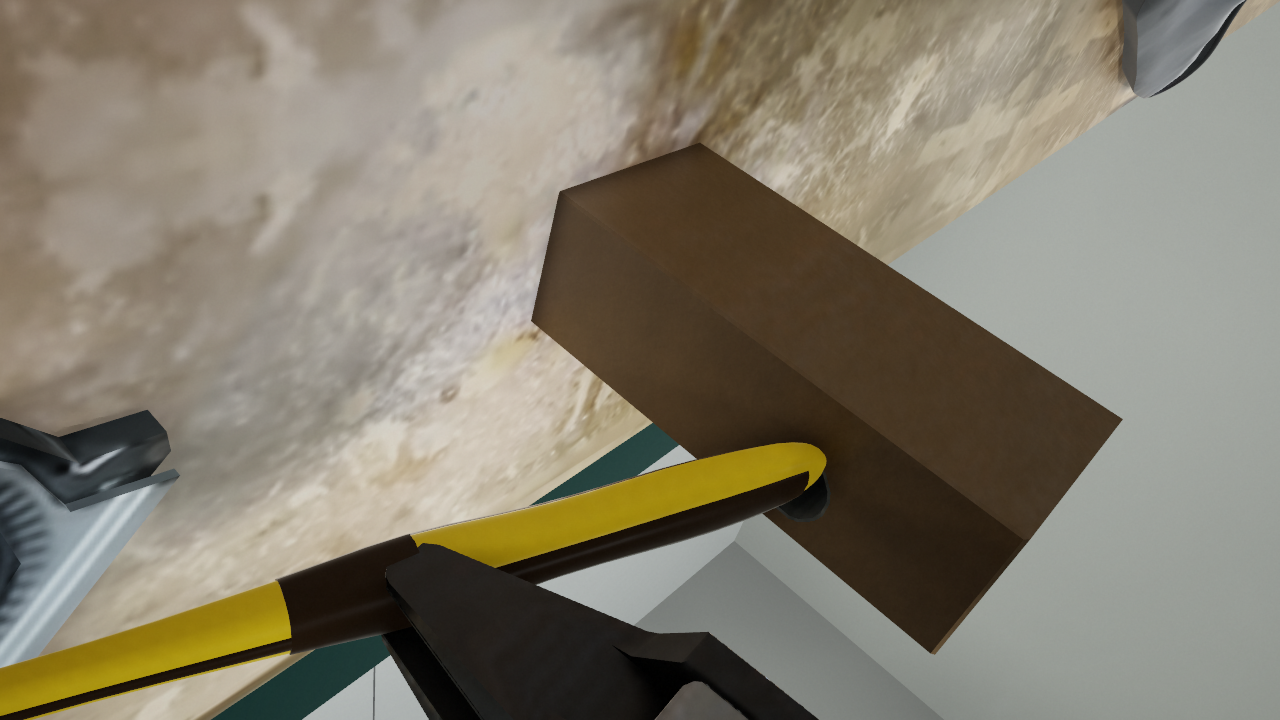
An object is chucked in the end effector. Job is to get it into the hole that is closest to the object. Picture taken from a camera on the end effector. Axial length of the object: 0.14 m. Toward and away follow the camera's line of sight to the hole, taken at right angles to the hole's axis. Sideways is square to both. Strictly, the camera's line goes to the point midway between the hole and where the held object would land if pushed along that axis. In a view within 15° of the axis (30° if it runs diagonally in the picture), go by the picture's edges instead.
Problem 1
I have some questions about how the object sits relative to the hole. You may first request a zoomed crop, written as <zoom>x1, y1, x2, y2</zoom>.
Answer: <zoom>590, 290, 940, 640</zoom>
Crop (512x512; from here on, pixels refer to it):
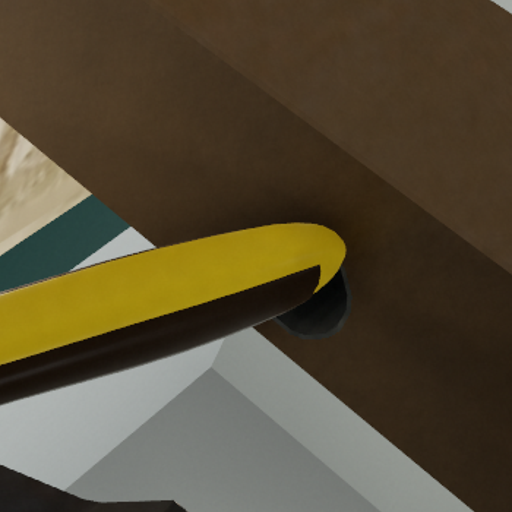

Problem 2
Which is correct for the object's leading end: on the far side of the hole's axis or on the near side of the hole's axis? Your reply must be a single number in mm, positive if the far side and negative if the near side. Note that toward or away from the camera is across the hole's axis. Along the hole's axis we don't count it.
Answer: -9.4

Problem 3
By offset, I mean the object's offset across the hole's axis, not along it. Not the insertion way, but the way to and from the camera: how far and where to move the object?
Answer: 9.4 mm farther from the camera

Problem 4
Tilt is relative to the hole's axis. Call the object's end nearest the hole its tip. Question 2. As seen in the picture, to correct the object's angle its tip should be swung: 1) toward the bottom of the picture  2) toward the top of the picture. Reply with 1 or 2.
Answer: 2

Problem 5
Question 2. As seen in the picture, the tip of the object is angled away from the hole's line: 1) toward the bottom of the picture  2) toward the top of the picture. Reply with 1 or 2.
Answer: 1

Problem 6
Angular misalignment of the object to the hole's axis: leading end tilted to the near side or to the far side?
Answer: Near side

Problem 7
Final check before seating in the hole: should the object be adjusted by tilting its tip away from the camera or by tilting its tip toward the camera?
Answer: It should be adjusted by tilting its tip 5° away from the camera.

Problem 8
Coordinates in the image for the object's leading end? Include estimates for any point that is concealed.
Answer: [335, 251]

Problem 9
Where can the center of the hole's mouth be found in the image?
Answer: [301, 286]

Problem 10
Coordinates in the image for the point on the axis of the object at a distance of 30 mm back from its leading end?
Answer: [99, 320]

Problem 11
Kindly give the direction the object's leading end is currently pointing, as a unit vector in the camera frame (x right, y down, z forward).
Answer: [0.84, -0.16, 0.51]

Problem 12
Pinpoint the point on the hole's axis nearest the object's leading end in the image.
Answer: [290, 295]

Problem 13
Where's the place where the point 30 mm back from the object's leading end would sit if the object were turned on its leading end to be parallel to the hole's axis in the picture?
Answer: [162, 395]

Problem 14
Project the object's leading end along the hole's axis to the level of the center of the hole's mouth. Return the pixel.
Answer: [346, 243]
